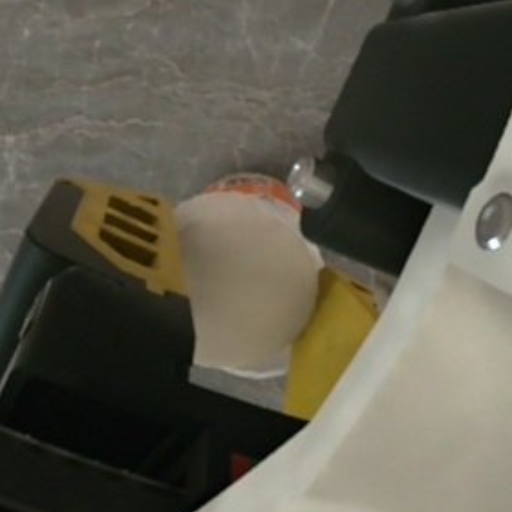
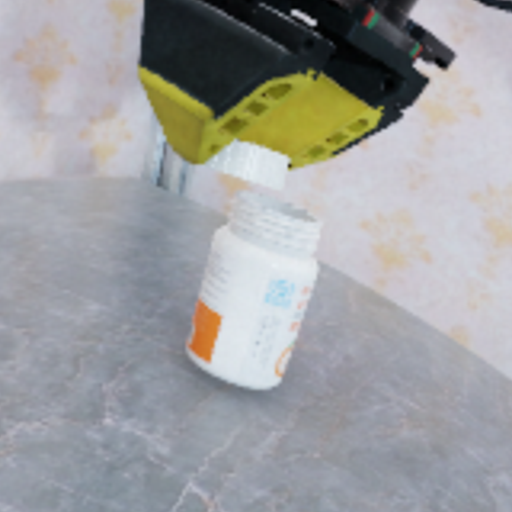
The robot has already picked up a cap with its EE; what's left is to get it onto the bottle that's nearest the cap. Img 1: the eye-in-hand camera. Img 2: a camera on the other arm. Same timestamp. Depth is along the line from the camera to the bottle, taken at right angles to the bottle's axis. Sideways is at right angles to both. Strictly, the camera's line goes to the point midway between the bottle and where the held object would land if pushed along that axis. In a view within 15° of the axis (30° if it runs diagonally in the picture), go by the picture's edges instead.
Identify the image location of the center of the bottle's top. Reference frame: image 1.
(261, 325)
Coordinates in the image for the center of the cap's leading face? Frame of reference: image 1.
(222, 269)
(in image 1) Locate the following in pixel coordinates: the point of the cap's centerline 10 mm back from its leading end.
(229, 286)
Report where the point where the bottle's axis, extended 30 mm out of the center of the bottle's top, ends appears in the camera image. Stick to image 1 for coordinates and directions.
(269, 386)
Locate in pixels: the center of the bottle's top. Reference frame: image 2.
(279, 205)
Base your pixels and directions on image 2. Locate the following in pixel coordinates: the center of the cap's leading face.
(228, 172)
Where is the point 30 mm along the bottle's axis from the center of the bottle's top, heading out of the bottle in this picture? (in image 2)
(296, 141)
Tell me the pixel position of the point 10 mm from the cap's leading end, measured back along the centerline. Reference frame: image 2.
(234, 150)
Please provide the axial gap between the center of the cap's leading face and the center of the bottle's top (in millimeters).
9
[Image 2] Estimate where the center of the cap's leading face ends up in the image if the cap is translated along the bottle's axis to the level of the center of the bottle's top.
(224, 191)
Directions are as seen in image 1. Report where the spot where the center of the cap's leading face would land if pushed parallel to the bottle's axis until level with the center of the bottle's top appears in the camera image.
(222, 256)
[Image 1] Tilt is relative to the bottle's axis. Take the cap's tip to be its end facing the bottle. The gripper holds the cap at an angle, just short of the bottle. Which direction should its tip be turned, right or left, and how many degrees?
Right, 8 degrees
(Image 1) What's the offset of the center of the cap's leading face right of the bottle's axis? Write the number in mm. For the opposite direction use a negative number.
-9
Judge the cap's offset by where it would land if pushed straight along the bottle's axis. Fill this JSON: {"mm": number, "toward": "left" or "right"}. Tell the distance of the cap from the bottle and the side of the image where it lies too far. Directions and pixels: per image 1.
{"mm": 9, "toward": "left"}
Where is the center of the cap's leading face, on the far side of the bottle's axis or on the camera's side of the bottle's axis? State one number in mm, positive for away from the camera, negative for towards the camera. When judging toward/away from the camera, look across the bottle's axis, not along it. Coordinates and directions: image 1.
-22
